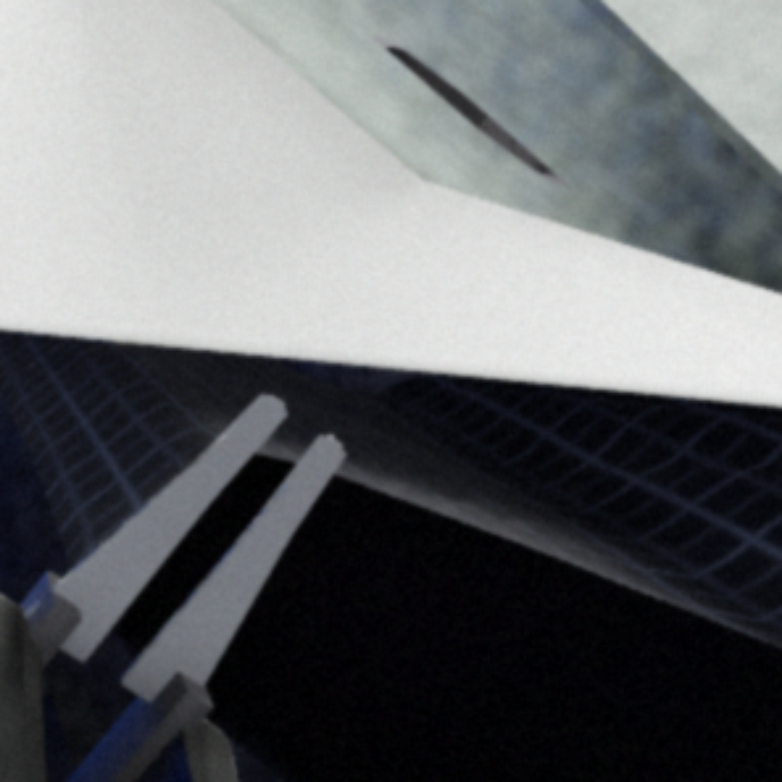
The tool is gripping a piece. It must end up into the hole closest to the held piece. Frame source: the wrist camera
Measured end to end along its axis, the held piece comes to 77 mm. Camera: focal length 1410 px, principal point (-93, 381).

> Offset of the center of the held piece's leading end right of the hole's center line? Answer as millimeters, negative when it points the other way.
5.4
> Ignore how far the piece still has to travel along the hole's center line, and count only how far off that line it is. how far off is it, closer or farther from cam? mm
closer, 2.6 mm
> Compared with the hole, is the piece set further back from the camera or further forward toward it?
Further forward
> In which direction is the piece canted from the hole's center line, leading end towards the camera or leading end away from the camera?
towards
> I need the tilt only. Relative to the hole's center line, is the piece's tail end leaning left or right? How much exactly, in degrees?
0°
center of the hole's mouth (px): (470, 111)
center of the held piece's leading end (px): (308, 419)
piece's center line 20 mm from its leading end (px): (157, 602)
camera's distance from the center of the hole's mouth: 12.6 cm
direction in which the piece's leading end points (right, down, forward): [0.58, -0.79, -0.21]
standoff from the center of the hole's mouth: 27.8 mm
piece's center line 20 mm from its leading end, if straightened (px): (156, 605)
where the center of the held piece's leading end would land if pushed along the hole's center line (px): (532, 144)
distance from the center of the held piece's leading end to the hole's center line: 6.0 mm
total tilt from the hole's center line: 4°
